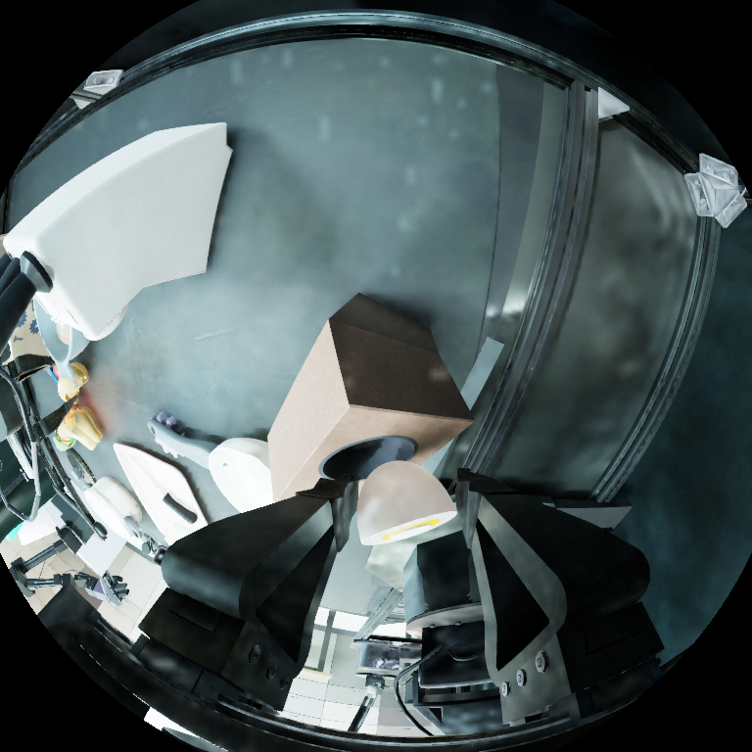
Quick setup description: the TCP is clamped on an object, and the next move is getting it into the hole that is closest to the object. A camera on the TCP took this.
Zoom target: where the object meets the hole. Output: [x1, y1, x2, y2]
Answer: [280, 380, 480, 580]
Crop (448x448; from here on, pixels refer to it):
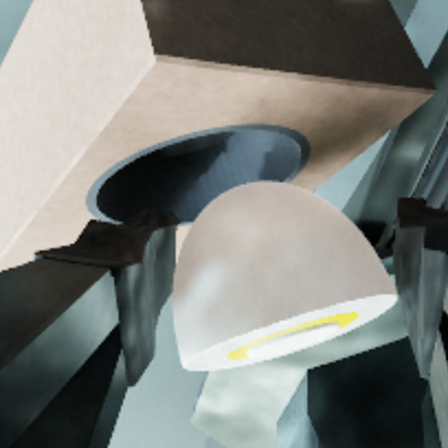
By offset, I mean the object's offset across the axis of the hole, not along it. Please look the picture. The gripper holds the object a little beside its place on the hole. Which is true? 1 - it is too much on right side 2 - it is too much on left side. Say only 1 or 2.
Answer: 1
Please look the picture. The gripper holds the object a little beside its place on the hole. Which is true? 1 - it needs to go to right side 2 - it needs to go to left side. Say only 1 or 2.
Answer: 2
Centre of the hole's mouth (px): (200, 184)
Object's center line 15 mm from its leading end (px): (267, 265)
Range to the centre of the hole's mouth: 12.1 cm
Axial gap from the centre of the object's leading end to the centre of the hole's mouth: 4 mm
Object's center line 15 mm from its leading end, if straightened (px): (266, 265)
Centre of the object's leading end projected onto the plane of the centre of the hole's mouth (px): (237, 173)
